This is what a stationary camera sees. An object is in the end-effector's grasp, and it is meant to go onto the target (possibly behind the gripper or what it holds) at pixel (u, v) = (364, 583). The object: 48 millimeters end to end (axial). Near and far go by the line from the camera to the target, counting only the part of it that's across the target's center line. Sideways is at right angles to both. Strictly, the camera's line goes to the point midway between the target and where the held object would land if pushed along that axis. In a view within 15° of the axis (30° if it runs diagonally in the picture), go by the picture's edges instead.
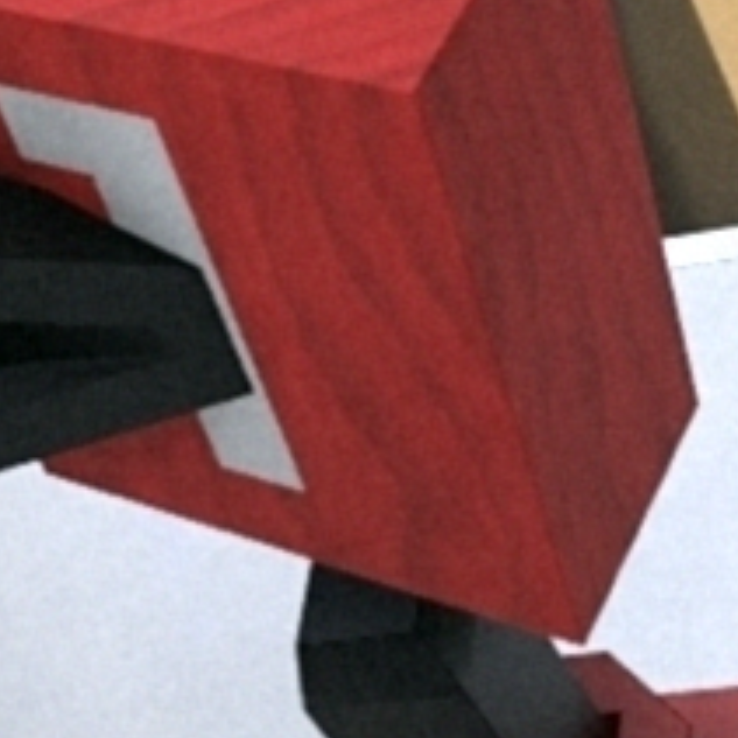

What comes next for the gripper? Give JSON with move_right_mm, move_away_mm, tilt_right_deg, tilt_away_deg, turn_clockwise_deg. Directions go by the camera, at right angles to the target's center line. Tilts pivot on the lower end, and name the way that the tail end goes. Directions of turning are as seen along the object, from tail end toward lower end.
{"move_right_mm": -5.3, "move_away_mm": -4.2, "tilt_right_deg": -9, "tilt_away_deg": 8, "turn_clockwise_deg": -14}
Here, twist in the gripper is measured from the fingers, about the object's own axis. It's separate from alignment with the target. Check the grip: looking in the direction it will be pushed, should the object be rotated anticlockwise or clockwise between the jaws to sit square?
It should be rotated anticlockwise between the jaws.
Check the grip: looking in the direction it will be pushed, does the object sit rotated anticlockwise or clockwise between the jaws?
It sits rotated clockwise between the jaws.
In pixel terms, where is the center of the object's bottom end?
[362, 440]
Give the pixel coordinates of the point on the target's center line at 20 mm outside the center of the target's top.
[229, 398]
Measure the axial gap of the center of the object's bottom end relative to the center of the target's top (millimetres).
6.5
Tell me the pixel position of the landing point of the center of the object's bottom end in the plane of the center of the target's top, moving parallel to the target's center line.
[402, 498]
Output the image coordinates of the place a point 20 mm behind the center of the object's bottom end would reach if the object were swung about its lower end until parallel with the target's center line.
[228, 245]
